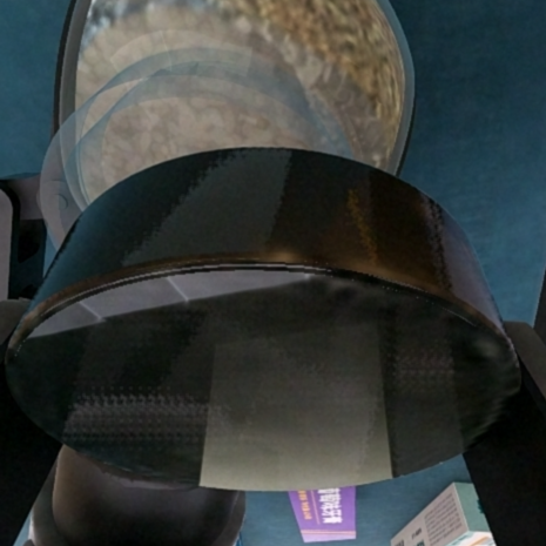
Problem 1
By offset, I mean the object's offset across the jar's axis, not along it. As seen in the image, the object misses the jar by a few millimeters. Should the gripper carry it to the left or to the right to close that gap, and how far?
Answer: To the left, 13.6 mm
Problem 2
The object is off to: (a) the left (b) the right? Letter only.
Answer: b
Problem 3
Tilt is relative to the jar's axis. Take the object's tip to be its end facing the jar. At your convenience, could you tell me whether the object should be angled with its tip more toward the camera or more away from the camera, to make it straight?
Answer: Away
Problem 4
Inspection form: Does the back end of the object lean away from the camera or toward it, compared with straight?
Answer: The back end leans 6° away from the camera.
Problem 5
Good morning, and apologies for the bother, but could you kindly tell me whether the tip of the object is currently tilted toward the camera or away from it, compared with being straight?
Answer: Toward
